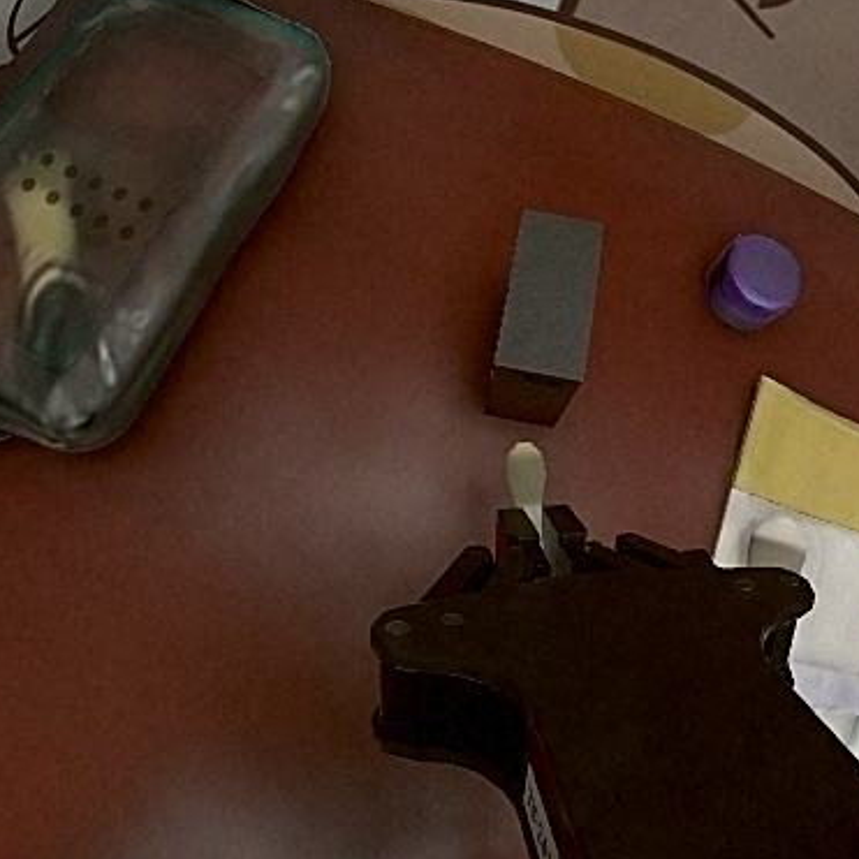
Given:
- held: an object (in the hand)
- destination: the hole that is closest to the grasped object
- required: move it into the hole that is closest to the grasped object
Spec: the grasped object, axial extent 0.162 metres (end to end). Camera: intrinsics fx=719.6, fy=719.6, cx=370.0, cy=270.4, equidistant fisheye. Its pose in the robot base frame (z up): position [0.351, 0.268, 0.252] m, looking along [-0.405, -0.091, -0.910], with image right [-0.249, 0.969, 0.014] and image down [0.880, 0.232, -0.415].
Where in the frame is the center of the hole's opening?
(542, 381)
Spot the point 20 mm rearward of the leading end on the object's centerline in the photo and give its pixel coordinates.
(529, 513)
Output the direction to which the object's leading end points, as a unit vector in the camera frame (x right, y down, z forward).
[-0.03, -0.92, 0.39]
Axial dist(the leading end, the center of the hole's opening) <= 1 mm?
no
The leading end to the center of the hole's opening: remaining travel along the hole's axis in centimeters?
2.03 cm
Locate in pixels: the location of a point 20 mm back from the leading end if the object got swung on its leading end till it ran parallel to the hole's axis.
(509, 512)
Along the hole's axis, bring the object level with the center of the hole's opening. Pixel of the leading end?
(536, 376)
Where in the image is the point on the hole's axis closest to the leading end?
(530, 447)
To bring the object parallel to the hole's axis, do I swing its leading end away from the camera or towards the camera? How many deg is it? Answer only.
away, 4°
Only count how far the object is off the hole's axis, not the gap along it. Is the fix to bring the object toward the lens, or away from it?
Away from the lens, 3.7 mm.
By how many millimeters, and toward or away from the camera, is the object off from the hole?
3.7 mm toward the camera.
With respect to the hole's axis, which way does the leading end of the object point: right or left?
left
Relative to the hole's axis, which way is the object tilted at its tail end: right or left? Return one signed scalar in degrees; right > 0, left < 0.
16
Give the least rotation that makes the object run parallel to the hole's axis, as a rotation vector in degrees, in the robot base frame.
[0, -1, -16]
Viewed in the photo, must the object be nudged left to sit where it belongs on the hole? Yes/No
No
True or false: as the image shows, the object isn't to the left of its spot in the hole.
False
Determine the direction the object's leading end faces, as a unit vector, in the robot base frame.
[-0.96, -0.28, 0.02]
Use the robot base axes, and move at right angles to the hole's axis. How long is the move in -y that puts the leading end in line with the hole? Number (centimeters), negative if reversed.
-0.27
